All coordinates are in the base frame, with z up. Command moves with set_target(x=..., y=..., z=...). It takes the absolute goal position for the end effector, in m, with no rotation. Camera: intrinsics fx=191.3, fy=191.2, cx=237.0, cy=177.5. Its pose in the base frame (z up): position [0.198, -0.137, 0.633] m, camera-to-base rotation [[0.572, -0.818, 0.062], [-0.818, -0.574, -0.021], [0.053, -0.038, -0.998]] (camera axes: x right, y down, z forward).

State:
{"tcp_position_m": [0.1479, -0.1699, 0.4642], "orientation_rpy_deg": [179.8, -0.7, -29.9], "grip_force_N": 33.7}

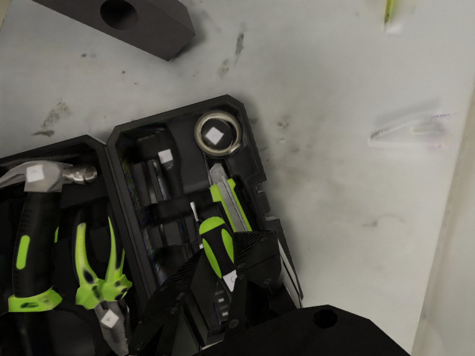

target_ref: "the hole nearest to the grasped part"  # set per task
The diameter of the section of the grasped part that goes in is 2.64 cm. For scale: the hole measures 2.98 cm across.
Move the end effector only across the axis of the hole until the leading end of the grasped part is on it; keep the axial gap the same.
set_target(x=0.1350, y=-0.1605, z=0.4651)
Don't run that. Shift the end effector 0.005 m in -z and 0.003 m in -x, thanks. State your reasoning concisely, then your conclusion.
Now at [0.1479, -0.1699, 0.4642]
Move by [-0.0030, 0.0000, -0.0050]
x: 0.1479 - 0.0030 = 0.1449
y: -0.1699 + 0.0000 = -0.1699
z: 0.4642 - 0.0050 = 0.4592
Final answer: set_target(x=0.1449, y=-0.1699, z=0.4592)
